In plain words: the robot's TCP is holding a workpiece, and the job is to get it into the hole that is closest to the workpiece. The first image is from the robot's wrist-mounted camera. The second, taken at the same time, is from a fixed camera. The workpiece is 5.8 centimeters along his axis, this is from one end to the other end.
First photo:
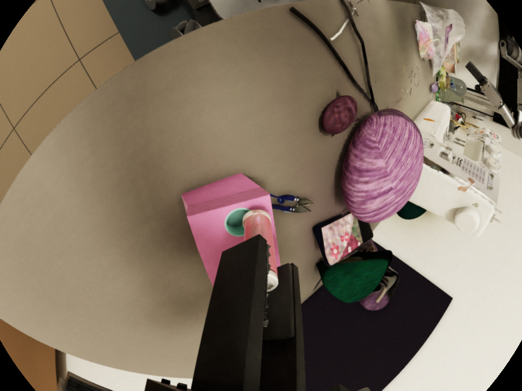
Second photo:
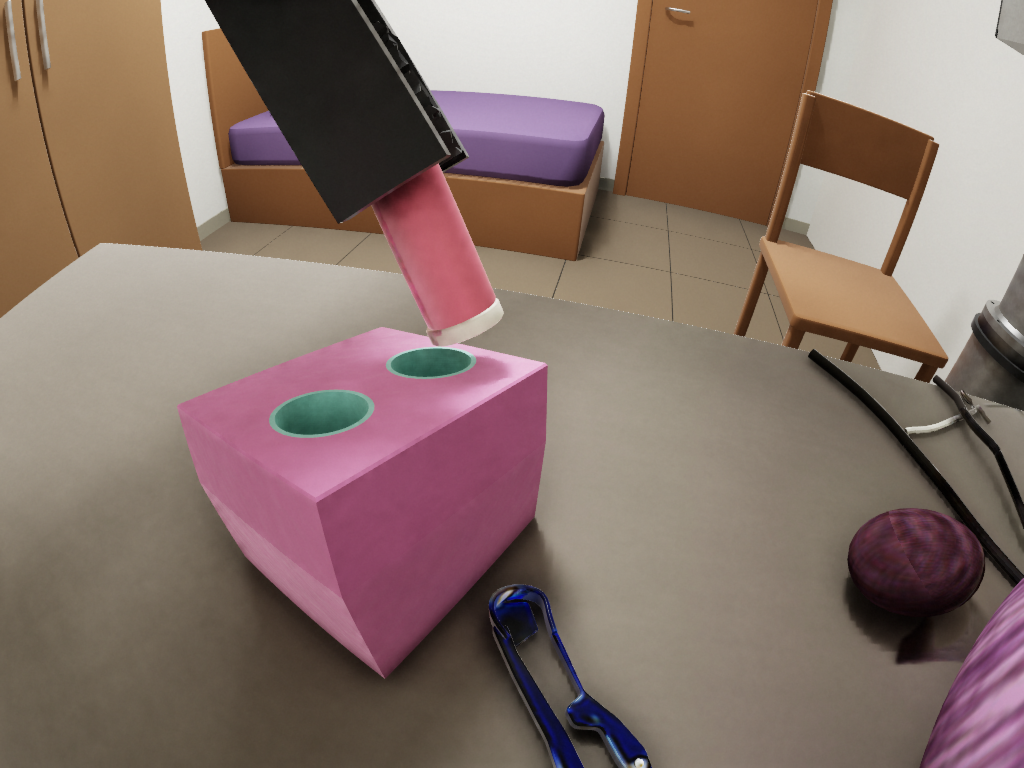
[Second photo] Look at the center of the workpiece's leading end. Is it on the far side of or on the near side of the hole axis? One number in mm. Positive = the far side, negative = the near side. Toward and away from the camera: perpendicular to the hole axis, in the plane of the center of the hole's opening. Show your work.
The second photo: leading end at (467, 328), hole at (430, 361)
The first photo: leading end at (256, 220), hole at (240, 222)
Let g be the gap along the axis, d the offset away from the second photo's camera, and s the offset to the right in the second photo
s ≈ 10.6 mm
In the second photo it looks 8.0 mm out along the axis: 0.94 g + 0.35 d - 0.01 s = 8.0
In the first photo it looks 4.2 mm out along the axis: 0.46 g - 0.79 d - 0.4 s = 4.2
Solving: g = 10.4 mm, d = -4.7 mm
Answer: -4.7
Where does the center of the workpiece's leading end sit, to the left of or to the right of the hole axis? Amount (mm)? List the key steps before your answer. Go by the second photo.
Leading end at (467, 328), hole at (430, 361)
Gap along the axis ≈ 10.5 mm
Pushed straight in, it lands at (469, 365)
Its miss has a component of 38.3 px right
Scale that way ≈ 3.6 px/mm
Offset = 38.3 / 3.6 = 10.6 mm
Answer: 10.6 mm right
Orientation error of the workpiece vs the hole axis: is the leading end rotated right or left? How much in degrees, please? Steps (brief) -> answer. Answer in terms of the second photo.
Leading end at (467, 328)
30 mm back along its center line: (421, 225)
If it were straight, that would be at (464, 215)
The difference has a component of 43.3 px left
At about 3.96 px/mm, that's 43.3 / 3.96 = 10.9 mm
Its rear end leans asin(10.9 / 30) = 21° that way, so its leading end points right
Answer: 21° right
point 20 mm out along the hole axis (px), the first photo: (246, 233)
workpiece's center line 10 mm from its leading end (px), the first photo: (257, 228)
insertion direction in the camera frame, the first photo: [-0.31, -0.28, 0.91]
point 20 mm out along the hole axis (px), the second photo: (426, 292)
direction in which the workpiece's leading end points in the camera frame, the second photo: [0.37, 0.85, 0.38]
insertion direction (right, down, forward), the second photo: [0.01, 0.92, 0.39]
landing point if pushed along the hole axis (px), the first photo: (252, 214)
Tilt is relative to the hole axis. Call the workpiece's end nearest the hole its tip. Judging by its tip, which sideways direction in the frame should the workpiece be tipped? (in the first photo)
Left
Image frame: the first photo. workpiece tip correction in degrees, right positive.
-15
